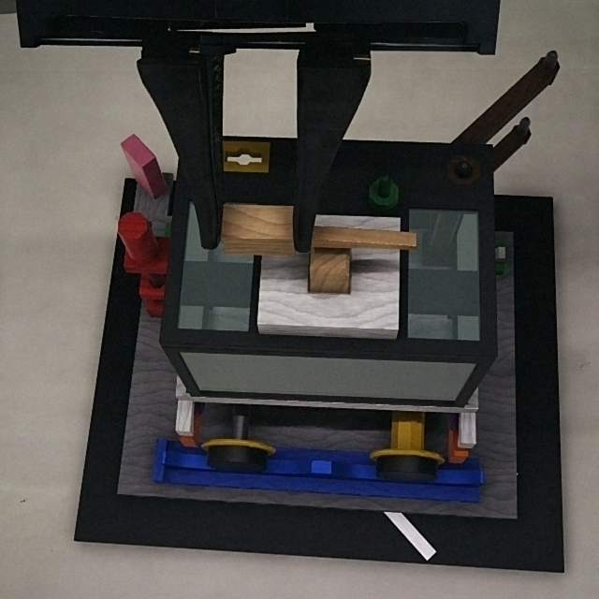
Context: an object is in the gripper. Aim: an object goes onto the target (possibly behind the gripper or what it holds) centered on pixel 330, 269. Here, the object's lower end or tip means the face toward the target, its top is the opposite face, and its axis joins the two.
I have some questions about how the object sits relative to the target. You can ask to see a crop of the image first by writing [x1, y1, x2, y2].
[190, 130, 460, 400]
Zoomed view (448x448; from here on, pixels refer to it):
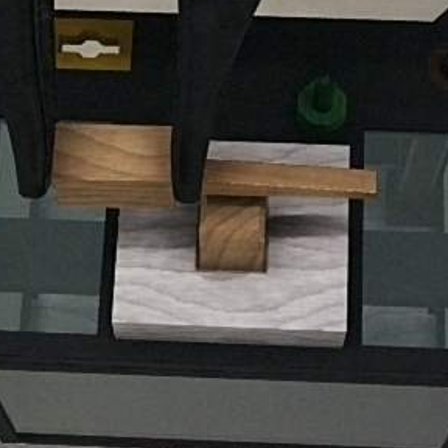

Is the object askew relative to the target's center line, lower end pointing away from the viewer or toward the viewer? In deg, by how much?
Away, 1.6°

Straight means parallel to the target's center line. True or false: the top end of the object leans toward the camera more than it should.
True

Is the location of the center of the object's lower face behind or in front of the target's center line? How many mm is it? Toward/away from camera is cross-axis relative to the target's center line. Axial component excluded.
0 mm

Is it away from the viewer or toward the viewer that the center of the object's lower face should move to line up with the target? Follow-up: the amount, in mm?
0 mm

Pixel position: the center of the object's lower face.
(217, 183)

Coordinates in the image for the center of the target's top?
(232, 231)

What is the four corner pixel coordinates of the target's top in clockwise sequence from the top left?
(123, 135), (351, 143), (348, 332), (110, 323)

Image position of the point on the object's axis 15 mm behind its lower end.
(217, 159)

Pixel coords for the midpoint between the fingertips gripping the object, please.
(112, 181)

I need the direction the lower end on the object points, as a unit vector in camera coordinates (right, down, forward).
[0.02, 0.31, 0.95]

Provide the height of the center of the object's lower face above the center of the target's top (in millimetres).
32 mm

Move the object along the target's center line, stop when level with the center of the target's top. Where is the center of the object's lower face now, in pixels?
(218, 231)

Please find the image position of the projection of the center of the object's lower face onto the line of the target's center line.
(233, 184)
